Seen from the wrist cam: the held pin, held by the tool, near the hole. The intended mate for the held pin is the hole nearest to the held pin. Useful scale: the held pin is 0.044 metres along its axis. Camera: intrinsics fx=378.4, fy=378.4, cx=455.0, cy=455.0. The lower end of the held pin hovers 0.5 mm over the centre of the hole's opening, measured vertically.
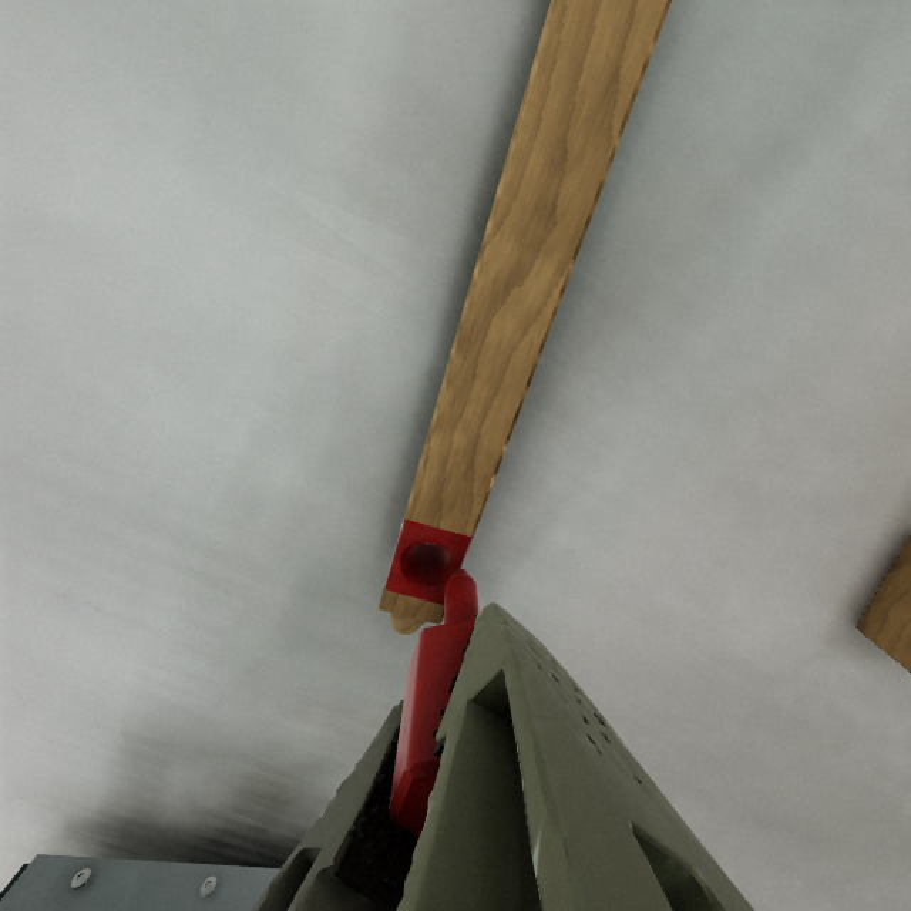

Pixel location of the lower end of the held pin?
[461, 574]
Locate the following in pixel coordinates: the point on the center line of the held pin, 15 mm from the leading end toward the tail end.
[461, 624]
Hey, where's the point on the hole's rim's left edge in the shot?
[401, 562]
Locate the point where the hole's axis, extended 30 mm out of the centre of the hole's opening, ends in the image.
[407, 686]
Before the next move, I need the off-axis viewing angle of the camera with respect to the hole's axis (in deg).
37
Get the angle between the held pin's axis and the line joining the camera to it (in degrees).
38
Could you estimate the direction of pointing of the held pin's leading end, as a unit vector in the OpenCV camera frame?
[0.00, -0.35, 0.94]
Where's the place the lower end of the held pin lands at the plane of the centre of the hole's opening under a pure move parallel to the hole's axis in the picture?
[461, 572]
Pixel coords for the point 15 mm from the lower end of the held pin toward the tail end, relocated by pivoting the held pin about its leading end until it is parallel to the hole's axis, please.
[459, 625]
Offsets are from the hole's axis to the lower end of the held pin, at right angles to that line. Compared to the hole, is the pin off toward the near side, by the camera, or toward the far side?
Toward the far side, 1.4 mm.
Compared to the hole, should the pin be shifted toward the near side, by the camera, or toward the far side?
Toward the near side, 1.4 mm.
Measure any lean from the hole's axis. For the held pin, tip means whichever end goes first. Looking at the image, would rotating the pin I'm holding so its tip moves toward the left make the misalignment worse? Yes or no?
Yes
